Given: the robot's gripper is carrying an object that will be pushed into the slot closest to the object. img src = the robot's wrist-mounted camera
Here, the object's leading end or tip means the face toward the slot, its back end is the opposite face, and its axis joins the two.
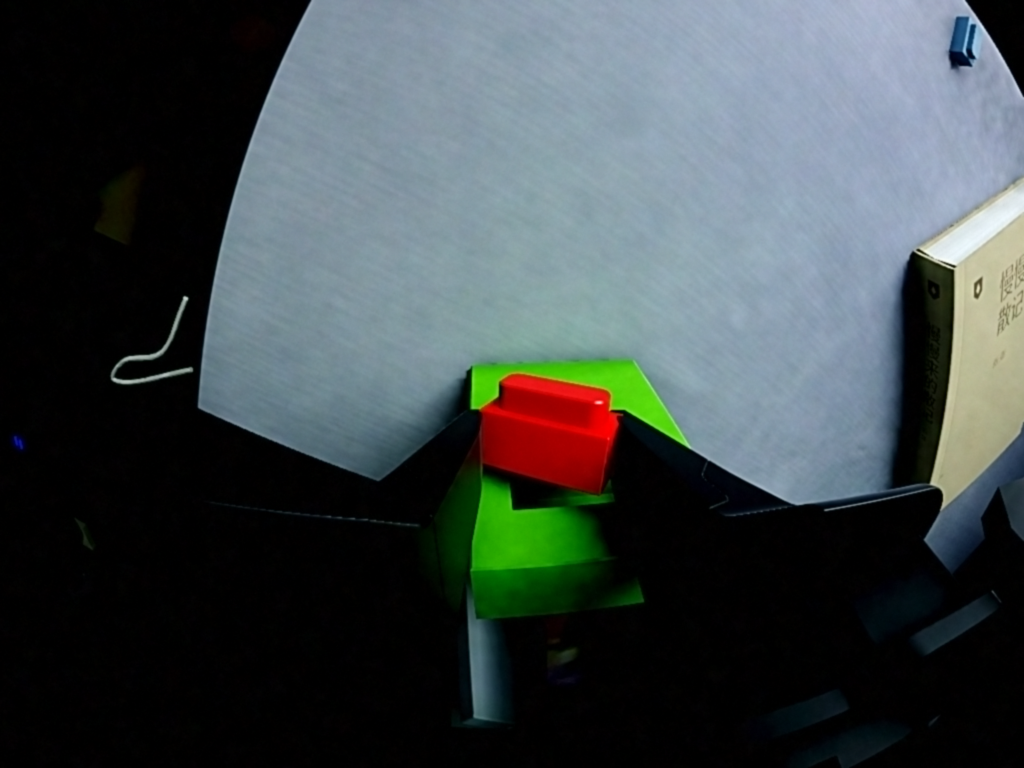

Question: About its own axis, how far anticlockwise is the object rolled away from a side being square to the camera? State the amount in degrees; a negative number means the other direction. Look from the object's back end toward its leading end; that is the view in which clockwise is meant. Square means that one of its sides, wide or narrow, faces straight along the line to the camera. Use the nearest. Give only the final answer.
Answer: -21
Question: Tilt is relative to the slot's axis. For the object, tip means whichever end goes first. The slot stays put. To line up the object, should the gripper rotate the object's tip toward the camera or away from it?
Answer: Rotate the tip 10° away from the camera.
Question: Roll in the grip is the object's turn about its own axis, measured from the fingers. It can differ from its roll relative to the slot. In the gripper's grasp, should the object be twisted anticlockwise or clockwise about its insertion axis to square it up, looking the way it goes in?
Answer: Anticlockwise
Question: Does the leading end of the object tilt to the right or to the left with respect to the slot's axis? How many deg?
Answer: 0°
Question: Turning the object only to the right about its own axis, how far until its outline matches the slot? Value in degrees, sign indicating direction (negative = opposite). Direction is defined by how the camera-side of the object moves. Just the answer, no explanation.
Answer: 31
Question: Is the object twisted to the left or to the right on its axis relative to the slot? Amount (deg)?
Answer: Left, 31°
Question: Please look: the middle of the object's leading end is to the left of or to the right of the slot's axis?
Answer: Left
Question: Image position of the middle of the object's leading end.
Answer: (547, 466)
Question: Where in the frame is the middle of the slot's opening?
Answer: (575, 483)
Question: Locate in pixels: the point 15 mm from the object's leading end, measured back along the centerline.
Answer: (551, 412)
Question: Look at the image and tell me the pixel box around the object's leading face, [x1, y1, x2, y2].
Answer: [477, 440, 616, 496]
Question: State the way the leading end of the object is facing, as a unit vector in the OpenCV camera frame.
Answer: [-0.02, 0.94, 0.34]
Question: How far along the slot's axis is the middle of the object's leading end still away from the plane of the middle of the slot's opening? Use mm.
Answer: 6.0 mm
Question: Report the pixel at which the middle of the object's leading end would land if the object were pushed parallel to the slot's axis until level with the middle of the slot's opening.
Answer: (546, 483)
